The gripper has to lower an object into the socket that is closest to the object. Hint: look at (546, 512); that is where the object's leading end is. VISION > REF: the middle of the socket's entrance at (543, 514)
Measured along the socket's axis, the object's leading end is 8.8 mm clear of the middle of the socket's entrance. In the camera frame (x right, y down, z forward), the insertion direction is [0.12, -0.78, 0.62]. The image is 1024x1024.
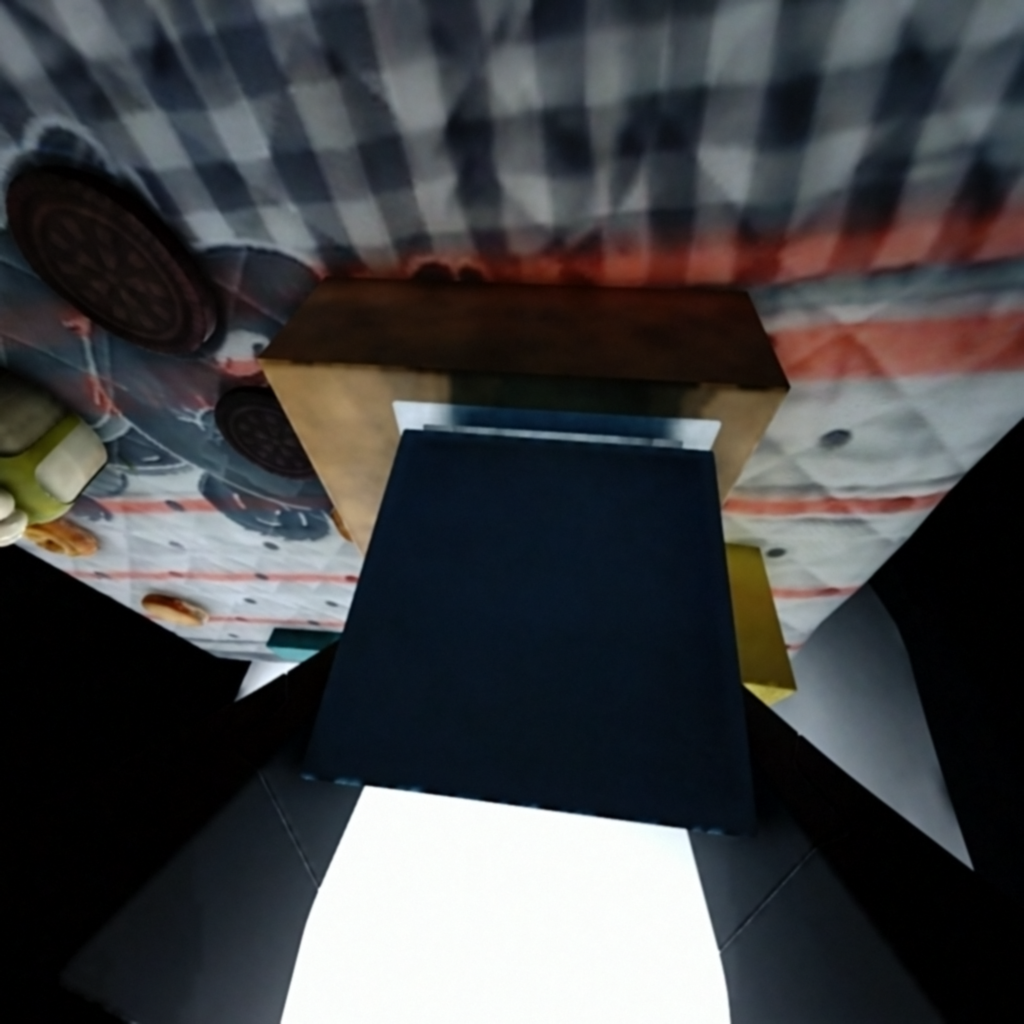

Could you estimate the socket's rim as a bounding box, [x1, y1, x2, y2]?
[418, 423, 685, 578]

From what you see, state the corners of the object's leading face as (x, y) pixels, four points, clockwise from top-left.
(398, 425), (717, 448), (642, 568), (447, 549)

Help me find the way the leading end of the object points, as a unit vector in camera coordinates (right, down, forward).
[0.12, -0.87, 0.47]

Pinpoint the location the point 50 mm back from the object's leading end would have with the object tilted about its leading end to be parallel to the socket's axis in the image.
(528, 725)

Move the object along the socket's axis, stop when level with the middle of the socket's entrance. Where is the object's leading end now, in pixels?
(548, 486)

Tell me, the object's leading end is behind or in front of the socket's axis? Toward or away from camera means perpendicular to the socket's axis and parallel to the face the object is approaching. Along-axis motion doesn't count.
In front

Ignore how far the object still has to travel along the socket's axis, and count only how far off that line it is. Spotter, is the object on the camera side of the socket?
Yes

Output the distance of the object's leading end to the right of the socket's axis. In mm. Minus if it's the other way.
1

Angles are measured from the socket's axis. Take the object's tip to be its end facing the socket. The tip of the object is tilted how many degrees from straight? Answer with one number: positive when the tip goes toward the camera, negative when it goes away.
+10°

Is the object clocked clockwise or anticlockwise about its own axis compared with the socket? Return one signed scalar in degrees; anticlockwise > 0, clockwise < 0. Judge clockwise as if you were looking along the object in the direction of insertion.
0

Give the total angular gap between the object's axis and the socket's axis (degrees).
10 deg
